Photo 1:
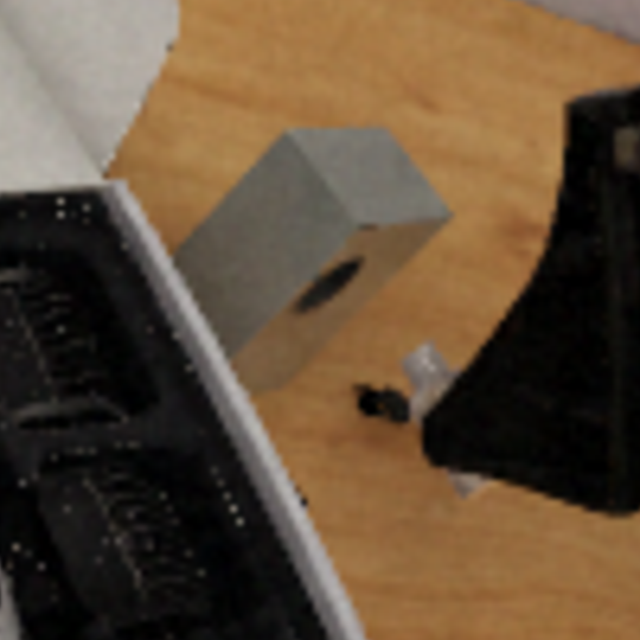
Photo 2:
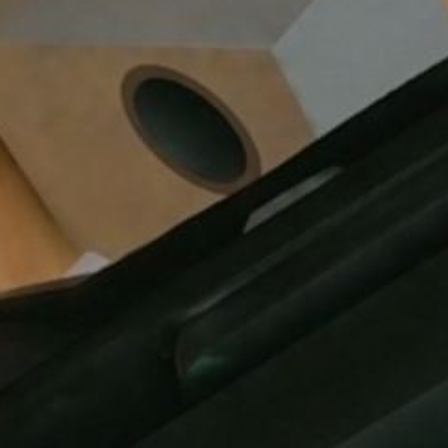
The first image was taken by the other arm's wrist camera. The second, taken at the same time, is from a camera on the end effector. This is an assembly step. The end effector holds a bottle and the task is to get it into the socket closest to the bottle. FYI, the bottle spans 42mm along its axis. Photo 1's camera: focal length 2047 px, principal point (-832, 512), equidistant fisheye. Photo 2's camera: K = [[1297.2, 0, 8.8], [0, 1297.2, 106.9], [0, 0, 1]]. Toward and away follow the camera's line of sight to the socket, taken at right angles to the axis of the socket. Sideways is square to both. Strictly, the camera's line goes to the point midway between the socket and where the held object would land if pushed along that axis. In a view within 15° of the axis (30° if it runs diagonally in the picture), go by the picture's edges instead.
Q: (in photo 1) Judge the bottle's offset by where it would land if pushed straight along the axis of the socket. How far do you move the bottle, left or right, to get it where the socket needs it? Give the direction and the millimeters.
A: 9.7 mm left
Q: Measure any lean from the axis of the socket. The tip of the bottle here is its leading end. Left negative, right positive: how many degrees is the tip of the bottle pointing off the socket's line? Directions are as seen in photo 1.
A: 4.9°
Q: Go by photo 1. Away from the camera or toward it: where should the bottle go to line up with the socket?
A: Away from it
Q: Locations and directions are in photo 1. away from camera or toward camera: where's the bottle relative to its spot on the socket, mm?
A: toward camera, 4.8 mm
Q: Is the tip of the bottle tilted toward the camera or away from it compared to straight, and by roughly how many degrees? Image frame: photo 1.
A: Toward the camera, 4.3°
